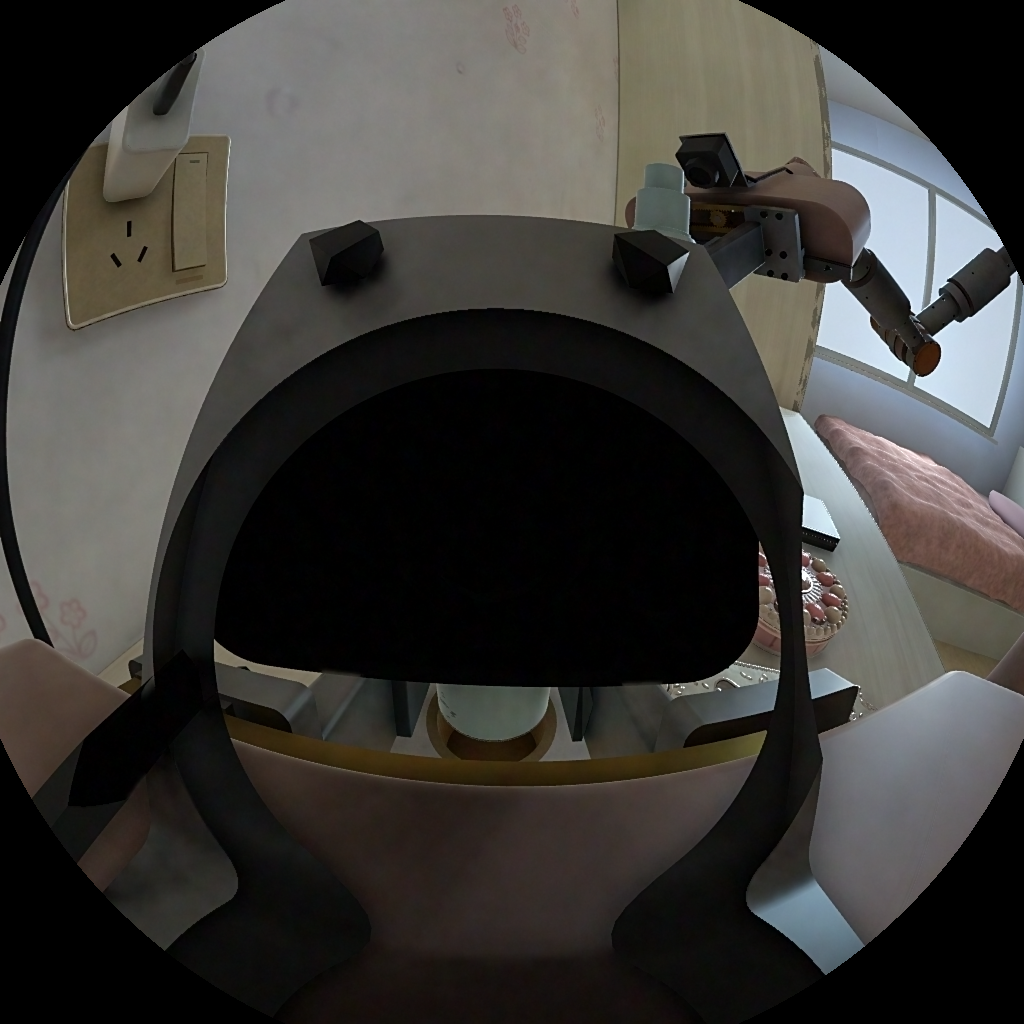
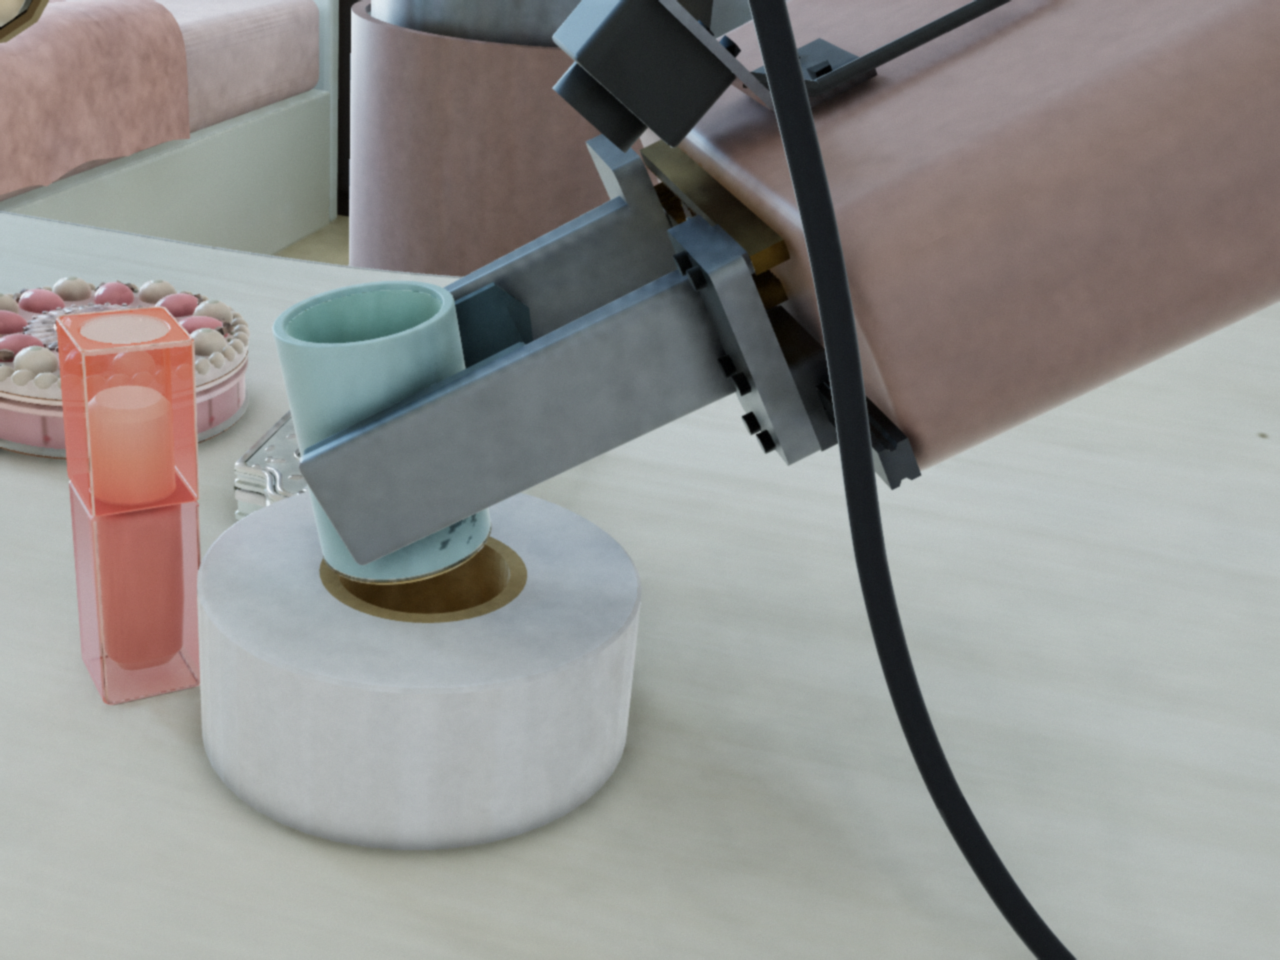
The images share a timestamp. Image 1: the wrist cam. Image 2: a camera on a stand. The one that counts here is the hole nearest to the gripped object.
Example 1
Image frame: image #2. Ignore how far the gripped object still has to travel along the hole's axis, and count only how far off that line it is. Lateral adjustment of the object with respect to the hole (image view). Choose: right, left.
Right
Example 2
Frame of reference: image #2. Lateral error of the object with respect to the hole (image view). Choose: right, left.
Left
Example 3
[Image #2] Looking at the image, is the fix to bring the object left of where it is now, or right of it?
The fix is to bring it right.
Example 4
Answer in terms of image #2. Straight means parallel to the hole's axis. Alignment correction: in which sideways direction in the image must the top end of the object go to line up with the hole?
Right
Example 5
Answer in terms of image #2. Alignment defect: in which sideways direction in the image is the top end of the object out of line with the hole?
Left
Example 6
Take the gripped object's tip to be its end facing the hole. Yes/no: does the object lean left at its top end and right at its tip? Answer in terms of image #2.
yes
